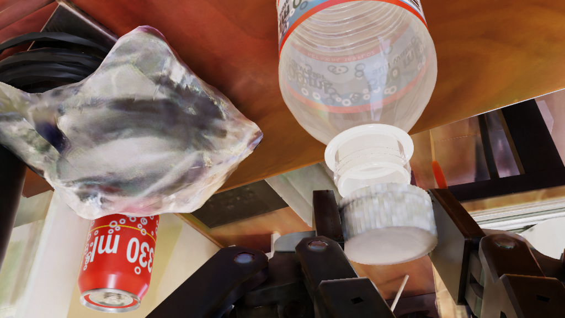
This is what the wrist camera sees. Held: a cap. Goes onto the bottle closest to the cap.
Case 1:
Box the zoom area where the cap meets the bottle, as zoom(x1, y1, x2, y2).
zoom(290, 100, 450, 260)
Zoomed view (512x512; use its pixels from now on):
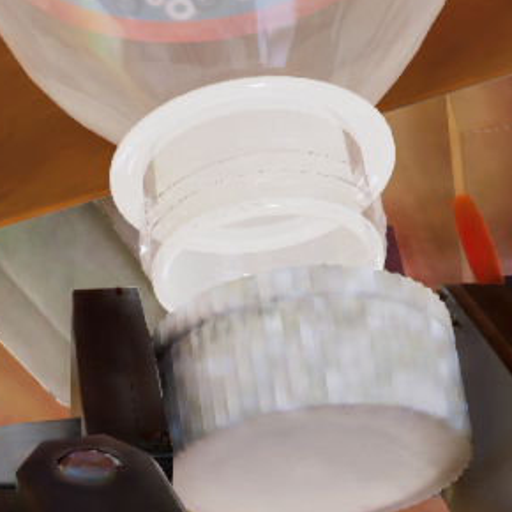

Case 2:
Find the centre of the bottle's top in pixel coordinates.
(267,275)

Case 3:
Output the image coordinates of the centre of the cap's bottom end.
(296,339)

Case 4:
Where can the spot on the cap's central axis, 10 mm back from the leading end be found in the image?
(310,429)

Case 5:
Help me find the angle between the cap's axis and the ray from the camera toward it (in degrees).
62°

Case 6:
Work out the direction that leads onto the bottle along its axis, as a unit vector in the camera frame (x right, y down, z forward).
[-0.02, -0.80, 0.59]

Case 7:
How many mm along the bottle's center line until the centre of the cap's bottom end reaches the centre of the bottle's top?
11.4 mm

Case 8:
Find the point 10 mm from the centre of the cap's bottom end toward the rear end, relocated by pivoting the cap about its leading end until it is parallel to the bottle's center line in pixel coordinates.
(310,427)

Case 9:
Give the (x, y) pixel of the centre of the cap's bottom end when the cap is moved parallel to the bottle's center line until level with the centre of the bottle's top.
(281,246)

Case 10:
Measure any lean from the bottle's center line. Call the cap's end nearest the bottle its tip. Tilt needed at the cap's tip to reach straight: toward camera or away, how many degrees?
Away, 2°

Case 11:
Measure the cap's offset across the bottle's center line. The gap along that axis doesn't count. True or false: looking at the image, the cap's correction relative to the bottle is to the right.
False

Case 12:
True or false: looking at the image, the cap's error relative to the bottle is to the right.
True

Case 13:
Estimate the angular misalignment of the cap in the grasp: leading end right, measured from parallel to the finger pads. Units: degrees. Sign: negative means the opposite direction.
-1

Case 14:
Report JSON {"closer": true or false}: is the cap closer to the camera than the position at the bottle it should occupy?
{"closer": true}
